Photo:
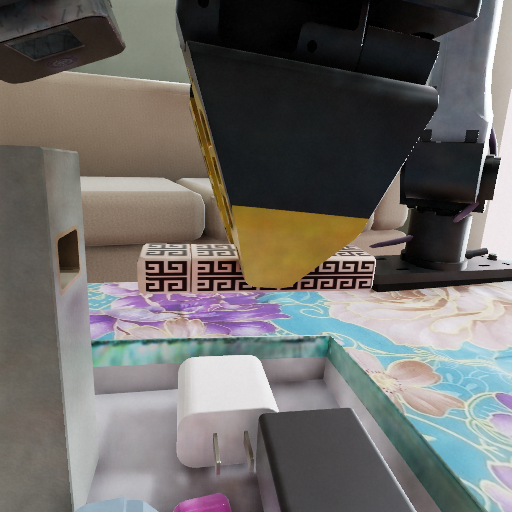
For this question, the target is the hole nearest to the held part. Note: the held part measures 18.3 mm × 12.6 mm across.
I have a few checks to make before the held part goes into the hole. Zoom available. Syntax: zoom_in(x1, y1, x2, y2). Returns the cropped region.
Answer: zoom_in(0, 120, 260, 380)
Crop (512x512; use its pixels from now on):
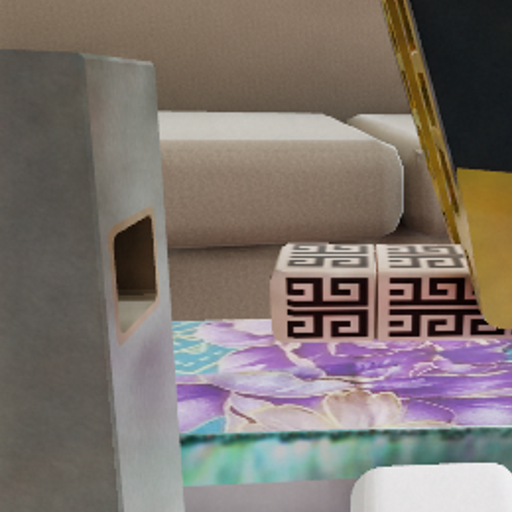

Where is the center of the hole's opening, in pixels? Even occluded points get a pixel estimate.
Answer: (137,270)

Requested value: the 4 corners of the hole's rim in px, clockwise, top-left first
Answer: (112,236), (151,213), (157,298), (120,336)

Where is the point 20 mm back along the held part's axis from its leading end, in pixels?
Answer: (395,290)

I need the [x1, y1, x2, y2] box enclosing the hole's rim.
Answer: [112, 213, 157, 336]

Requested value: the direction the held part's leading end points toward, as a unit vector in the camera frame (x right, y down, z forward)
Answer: [-0.98, 0.00, -0.19]

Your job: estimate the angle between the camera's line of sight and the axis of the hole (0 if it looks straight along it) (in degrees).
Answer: 75

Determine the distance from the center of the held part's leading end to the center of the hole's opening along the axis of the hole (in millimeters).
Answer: 21.3

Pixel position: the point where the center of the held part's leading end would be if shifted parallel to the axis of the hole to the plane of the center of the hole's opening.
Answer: (140,291)

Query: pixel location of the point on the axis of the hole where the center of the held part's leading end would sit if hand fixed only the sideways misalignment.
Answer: (274,270)

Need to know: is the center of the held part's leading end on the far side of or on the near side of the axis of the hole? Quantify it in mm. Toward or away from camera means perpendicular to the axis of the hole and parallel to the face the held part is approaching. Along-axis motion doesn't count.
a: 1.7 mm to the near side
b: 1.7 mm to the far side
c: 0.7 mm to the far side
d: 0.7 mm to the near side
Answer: b

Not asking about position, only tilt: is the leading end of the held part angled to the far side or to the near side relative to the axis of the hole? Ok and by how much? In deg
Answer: 0°
